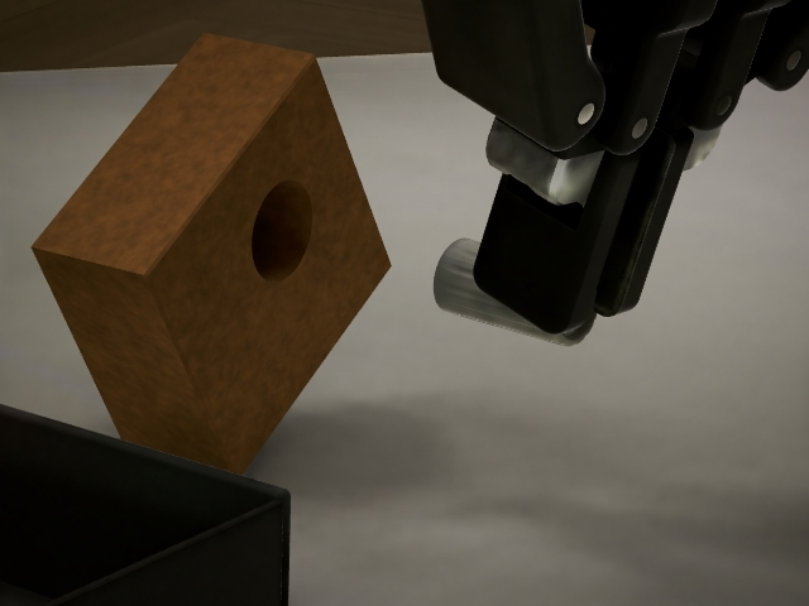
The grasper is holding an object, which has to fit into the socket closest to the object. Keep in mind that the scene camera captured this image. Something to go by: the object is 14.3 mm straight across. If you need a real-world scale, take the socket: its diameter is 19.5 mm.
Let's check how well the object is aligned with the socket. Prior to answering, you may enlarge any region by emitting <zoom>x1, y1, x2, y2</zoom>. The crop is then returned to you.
<zoom>160, 90, 480, 410</zoom>
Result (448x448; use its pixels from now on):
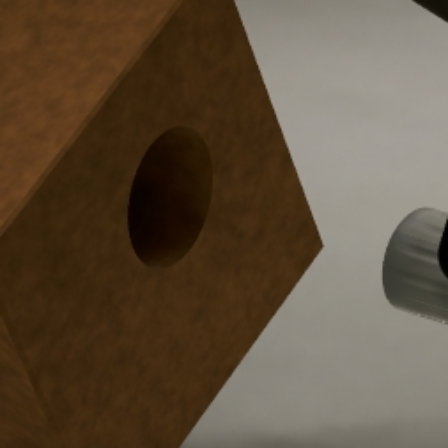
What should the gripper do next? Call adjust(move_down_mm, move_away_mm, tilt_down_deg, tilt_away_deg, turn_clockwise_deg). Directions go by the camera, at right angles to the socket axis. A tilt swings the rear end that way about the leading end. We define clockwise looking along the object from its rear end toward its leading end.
adjust(-0.6, -12.4, -3, 6, 0)
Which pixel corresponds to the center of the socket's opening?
(170, 197)
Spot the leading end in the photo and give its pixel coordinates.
(414, 259)
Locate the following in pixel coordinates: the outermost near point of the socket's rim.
(131, 188)
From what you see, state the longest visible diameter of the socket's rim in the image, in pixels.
146
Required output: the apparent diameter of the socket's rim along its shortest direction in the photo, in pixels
80
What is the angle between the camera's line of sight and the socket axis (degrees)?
57
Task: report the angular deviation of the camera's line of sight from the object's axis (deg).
54
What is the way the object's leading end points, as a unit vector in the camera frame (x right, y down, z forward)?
[-0.77, -0.24, 0.60]
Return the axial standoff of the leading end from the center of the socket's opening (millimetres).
31
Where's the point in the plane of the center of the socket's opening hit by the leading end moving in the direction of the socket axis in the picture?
(218, 213)
